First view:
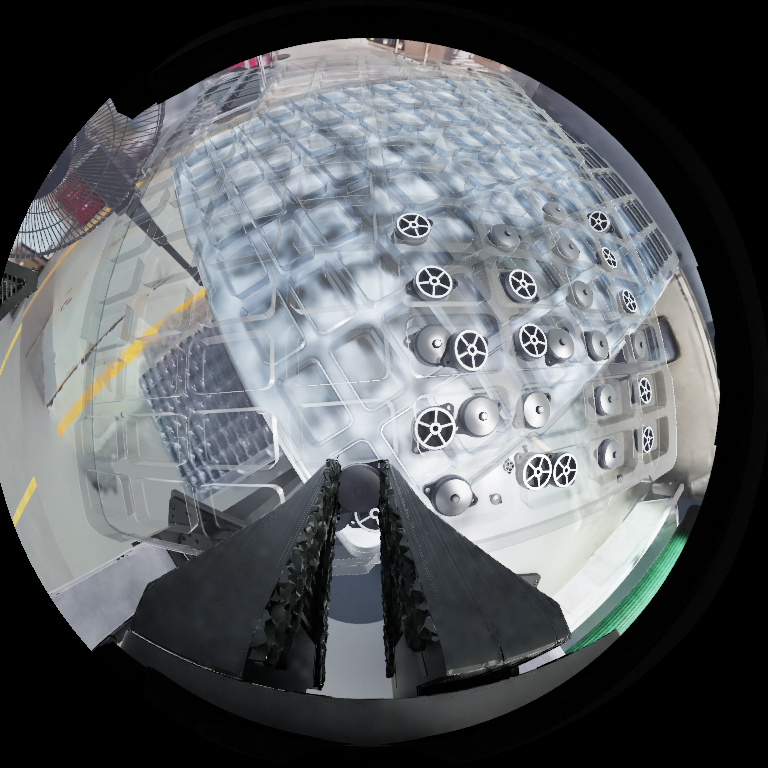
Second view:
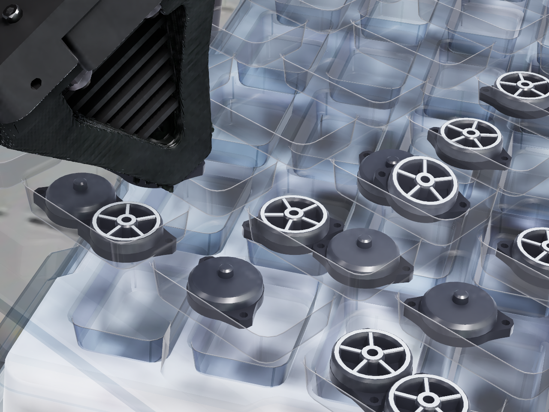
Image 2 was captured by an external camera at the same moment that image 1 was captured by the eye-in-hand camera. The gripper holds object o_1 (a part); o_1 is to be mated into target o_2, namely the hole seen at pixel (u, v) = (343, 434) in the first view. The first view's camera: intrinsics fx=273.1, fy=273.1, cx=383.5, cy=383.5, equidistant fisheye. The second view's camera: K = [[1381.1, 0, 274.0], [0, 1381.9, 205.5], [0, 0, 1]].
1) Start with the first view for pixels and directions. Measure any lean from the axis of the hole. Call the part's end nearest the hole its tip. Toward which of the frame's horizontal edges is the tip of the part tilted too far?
Toward the bottom edge

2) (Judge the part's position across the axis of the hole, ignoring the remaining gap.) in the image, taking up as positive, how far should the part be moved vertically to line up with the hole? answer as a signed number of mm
+20 mm

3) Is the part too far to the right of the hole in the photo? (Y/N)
Y

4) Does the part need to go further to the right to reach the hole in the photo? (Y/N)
N

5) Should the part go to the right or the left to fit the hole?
It should go to the left.
